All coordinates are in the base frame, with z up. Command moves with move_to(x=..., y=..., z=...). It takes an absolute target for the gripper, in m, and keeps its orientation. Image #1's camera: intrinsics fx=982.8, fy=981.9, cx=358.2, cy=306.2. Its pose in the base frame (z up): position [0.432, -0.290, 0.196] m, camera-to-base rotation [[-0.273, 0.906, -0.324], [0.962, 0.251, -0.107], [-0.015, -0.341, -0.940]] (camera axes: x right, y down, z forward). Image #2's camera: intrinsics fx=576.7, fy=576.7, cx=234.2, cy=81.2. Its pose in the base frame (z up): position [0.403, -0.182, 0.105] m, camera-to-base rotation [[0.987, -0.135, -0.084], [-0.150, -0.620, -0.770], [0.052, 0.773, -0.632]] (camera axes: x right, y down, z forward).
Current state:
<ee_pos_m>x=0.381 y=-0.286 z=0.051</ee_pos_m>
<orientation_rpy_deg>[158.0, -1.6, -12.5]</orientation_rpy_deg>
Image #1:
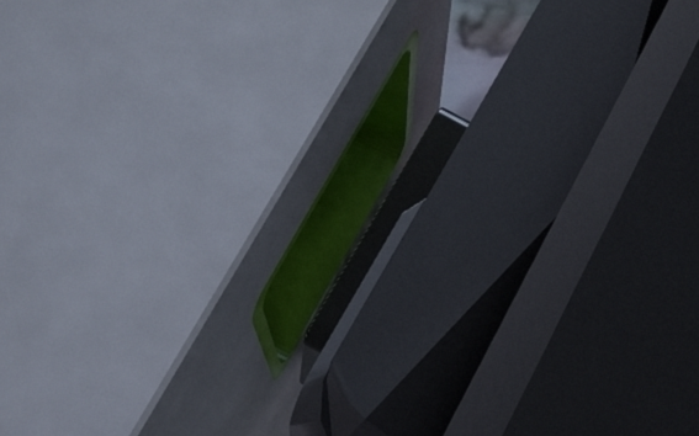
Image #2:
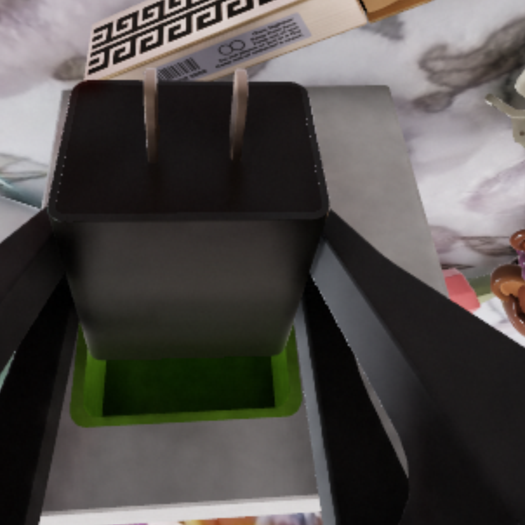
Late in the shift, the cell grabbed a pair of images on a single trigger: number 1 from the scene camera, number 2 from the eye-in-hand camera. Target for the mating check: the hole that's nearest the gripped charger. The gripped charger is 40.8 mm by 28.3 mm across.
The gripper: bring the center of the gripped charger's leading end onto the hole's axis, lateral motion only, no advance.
move_to(x=0.381, y=-0.286, z=0.059)
